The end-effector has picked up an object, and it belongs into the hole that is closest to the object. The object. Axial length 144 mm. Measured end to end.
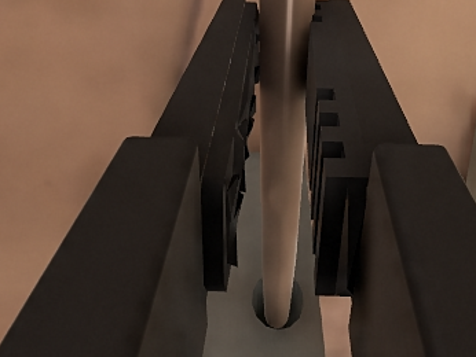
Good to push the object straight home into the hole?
Not yet. Swing the object's rear end 7 degrees away from the viewer, pivoting on its leading end. Move the object 5.4 mm away from the viewer. Then guide it straight in.

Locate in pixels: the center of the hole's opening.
(277, 299)

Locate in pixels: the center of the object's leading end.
(276, 316)

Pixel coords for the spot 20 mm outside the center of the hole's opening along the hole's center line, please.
(280, 233)

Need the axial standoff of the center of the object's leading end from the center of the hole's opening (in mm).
2.2

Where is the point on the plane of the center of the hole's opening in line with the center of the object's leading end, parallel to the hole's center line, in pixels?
(276, 323)

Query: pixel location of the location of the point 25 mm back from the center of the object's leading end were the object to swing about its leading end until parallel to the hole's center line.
(281, 229)
